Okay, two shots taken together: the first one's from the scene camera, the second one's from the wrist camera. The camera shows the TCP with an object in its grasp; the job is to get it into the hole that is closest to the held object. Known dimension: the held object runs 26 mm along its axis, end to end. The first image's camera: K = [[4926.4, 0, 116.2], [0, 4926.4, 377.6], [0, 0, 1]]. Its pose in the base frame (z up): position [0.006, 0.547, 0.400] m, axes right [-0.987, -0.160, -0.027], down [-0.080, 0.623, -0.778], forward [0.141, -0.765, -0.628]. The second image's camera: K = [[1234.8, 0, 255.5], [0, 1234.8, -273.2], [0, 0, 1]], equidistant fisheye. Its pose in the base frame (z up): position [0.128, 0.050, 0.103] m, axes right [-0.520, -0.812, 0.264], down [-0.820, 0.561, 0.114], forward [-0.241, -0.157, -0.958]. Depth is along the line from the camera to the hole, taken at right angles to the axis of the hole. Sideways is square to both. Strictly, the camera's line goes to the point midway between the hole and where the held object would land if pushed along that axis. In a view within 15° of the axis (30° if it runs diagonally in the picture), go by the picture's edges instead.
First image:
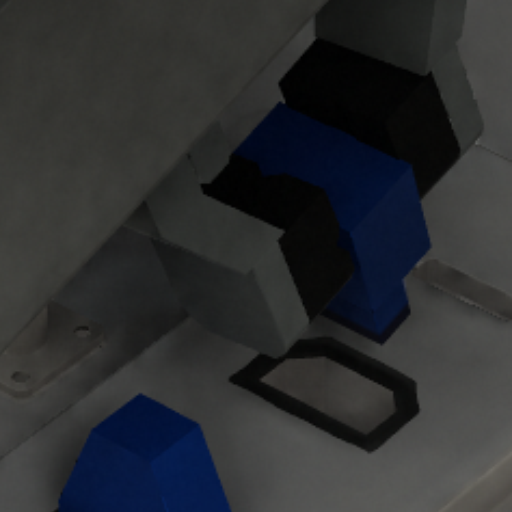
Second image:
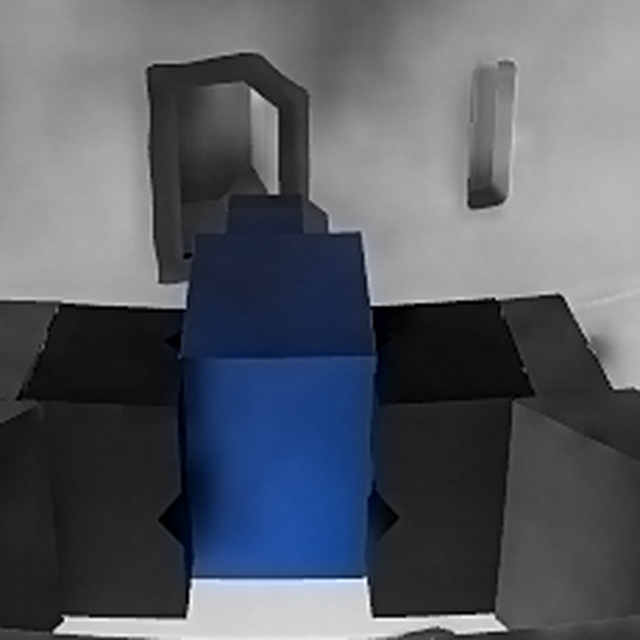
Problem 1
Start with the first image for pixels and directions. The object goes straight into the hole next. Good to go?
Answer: Not yet. Swing the object's back end 10° right and 13° away from the camera, pivoting on its leading end. Shift the object 1.9 mm left and 1.4 mm away from the camera. Then push it straight in.
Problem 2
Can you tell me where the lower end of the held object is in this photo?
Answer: [350, 298]
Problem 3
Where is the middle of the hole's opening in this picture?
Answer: [335, 387]
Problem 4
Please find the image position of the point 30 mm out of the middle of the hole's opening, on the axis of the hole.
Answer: [335, 201]
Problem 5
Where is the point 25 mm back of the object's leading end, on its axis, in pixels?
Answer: [316, 171]
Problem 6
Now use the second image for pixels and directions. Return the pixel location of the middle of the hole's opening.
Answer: [230, 171]
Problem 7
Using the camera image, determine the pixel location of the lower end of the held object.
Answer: [278, 276]
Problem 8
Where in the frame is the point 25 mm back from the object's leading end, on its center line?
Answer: [278, 468]
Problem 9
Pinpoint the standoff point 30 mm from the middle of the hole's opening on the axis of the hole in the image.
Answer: [331, 345]
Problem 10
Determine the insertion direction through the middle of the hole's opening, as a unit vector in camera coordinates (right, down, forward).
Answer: [-0.26, -0.11, 0.96]
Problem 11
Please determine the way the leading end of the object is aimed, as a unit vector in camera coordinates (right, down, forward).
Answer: [0.02, -0.13, 0.99]
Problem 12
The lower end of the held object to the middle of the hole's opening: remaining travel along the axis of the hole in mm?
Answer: 15.8 mm
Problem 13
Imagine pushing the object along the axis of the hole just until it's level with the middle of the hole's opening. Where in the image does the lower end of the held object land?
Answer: [232, 193]
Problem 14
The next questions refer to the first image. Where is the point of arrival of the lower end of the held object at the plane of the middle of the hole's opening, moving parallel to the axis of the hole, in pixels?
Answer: [350, 394]
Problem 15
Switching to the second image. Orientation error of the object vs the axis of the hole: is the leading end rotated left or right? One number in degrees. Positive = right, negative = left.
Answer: 15
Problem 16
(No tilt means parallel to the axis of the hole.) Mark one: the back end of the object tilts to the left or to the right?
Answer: left
